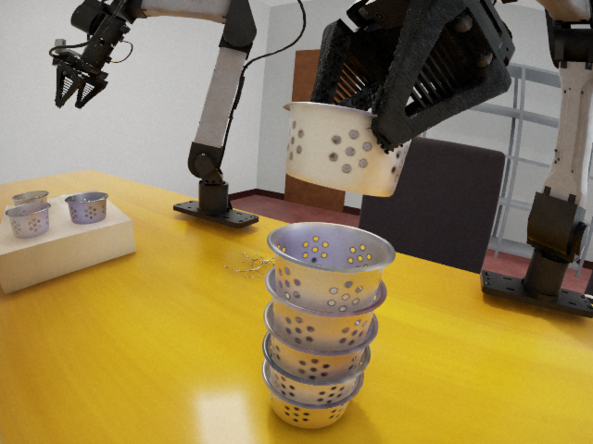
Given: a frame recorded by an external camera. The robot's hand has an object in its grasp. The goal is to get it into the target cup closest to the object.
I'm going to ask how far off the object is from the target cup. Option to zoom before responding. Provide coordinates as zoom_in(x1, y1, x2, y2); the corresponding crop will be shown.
zoom_in(210, 30, 480, 300)
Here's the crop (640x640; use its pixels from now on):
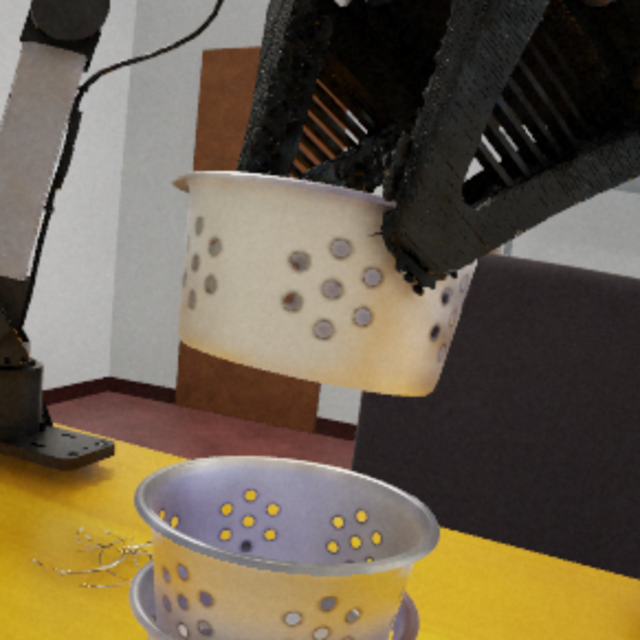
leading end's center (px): (305, 365)
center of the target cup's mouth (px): (289, 502)
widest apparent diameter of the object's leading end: 260 px
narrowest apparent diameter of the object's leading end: 27 px
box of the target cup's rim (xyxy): [149, 460, 428, 562]
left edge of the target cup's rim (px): (151, 485)
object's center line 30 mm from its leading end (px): (331, 236)
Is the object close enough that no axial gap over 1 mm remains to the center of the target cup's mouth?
no
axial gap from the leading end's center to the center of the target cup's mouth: 33.9 mm
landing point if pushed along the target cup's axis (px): (289, 504)
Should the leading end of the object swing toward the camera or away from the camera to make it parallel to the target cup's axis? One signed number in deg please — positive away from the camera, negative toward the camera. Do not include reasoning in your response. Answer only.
3
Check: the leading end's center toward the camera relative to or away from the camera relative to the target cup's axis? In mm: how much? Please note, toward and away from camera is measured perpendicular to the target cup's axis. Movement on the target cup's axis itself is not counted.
toward, 1.0 mm
